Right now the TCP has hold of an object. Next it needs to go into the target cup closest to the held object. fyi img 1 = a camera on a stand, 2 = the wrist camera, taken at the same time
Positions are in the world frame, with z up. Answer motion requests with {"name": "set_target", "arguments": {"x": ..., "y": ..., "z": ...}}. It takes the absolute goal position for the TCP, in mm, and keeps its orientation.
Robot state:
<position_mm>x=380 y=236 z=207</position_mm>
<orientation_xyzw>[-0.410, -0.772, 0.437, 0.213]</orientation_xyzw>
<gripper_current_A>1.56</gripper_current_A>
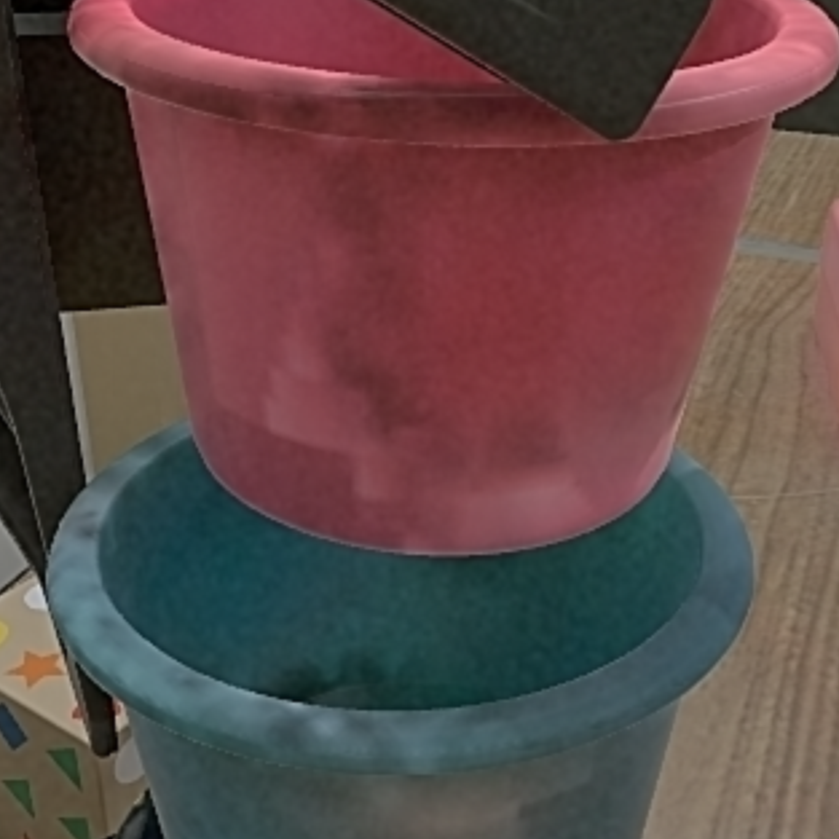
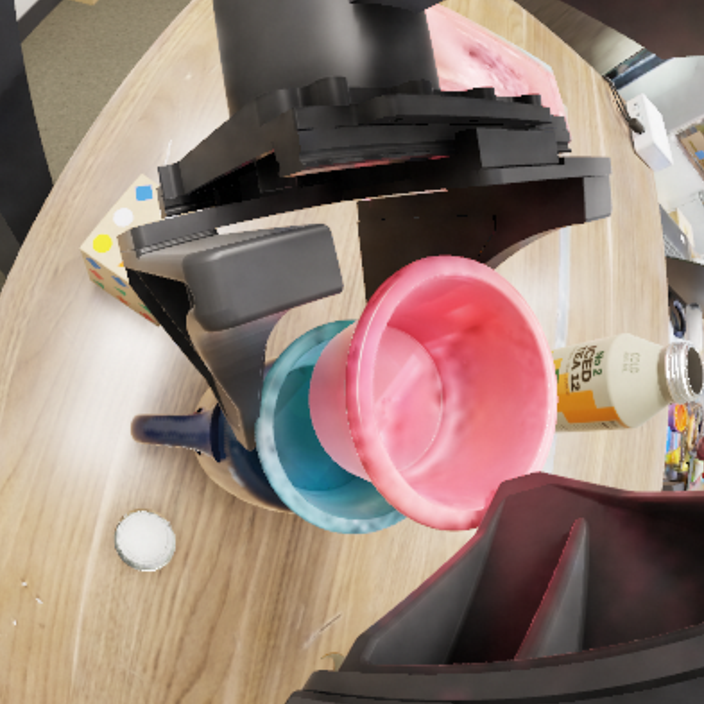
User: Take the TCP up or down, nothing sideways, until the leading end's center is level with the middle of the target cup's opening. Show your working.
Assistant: Now at x=380 y=236 z=207
Move by x=0 y=0 z=-7
x: 380 + 0 = 380
y: 236 + 0 = 236
z: 207 - 7 = 200
=> {"name": "set_target", "arguments": {"x": 380, "y": 236, "z": 200}}
